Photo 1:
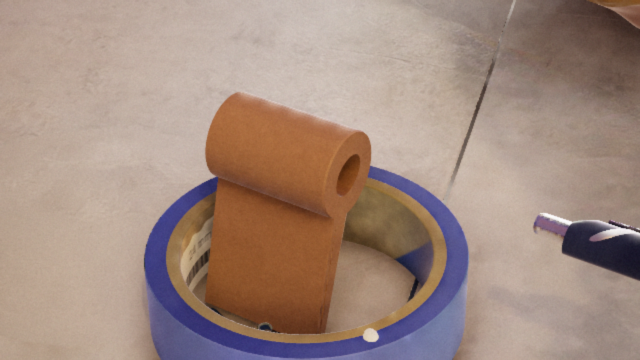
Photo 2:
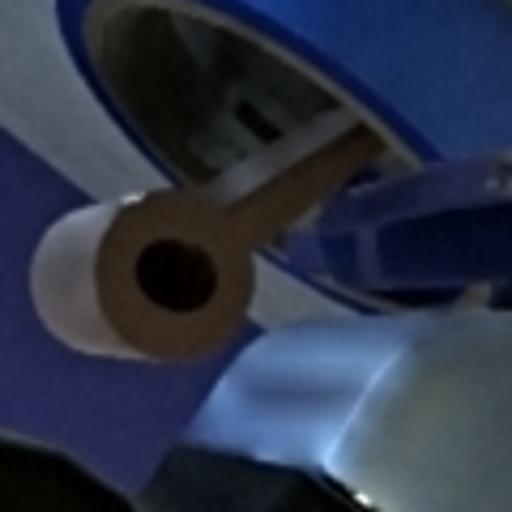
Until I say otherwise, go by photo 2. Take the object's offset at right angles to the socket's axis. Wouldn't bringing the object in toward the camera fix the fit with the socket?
No

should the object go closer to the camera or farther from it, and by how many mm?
farther from the camera, 4.9 mm

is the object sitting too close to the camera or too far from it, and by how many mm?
too close to the camera, 4.9 mm

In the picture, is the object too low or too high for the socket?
It's too high in the picture.

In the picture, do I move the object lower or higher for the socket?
Move it lower in the picture.

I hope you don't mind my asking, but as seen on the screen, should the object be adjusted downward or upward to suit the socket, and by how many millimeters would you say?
Downward, 2.1 mm
